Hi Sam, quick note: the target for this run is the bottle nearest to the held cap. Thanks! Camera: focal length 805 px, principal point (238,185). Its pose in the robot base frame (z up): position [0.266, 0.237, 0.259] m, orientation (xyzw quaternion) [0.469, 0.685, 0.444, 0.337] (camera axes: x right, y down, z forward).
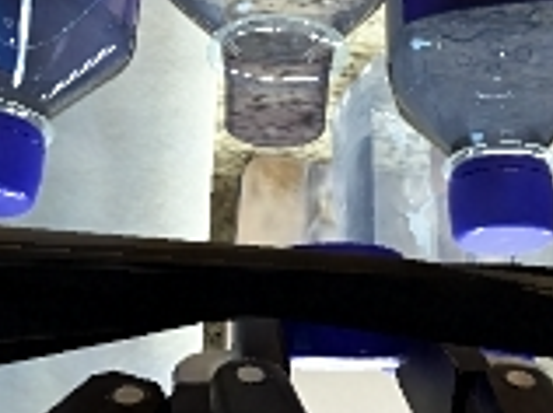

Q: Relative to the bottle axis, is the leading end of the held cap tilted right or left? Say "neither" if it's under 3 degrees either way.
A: neither
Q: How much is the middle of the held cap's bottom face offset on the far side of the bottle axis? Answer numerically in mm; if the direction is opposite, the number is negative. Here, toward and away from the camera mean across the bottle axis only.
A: -2.6
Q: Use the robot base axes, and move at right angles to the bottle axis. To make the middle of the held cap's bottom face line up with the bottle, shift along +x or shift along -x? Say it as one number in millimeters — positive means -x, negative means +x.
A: -7.6
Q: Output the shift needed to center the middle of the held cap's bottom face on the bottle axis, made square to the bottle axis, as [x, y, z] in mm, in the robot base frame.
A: [7.6, -11.2, 0.0]
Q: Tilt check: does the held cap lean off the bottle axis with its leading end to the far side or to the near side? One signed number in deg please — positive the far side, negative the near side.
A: -6
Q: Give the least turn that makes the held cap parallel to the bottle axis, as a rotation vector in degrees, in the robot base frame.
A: [3, -5, 0]
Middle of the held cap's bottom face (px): (334,257)
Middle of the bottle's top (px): (275,127)
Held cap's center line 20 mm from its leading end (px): (336,355)
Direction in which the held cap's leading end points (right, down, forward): [0.02, -0.96, 0.29]
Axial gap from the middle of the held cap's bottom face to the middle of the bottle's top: 31.3 mm
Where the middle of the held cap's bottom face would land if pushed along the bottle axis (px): (334,122)
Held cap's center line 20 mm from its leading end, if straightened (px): (334,353)
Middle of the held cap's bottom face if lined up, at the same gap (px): (271,259)
